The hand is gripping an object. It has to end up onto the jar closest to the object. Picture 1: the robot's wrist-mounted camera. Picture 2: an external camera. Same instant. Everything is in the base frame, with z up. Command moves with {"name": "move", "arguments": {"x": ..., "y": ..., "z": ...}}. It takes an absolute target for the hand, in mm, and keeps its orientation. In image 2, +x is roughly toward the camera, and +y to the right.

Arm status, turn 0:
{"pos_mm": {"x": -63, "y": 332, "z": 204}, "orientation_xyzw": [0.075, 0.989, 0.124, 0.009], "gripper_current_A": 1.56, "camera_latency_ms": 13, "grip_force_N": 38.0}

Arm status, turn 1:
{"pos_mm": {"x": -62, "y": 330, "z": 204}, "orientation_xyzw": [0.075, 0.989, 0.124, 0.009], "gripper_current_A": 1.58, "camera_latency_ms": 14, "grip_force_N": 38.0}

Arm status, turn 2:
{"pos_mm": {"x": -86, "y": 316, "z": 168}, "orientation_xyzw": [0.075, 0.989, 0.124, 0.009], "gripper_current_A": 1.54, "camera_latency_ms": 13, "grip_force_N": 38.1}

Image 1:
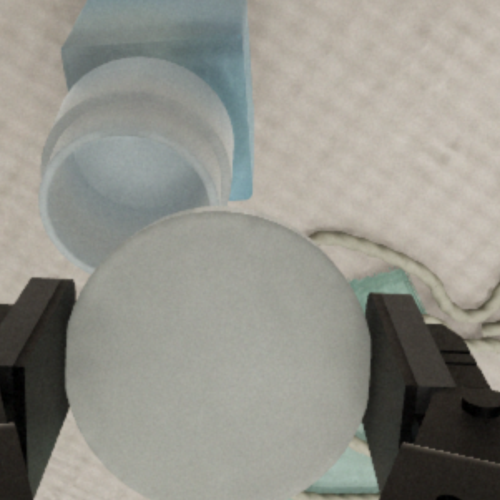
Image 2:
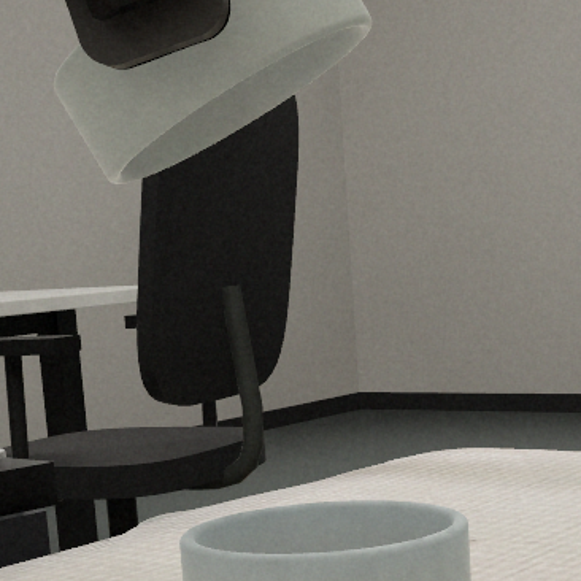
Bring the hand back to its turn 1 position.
{"name": "move", "arguments": {"x": -62, "y": 330, "z": 204}}
